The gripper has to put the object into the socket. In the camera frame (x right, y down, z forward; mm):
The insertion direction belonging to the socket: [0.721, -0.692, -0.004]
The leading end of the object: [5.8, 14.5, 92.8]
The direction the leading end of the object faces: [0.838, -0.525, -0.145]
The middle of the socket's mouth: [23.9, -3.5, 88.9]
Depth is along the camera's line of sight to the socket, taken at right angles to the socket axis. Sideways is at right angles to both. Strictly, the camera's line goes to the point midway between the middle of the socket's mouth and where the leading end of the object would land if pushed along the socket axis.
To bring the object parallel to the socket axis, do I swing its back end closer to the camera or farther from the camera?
Closer
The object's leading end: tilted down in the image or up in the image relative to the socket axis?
Down
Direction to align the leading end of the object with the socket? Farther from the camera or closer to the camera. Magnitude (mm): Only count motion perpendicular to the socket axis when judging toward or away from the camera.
3.8 mm closer
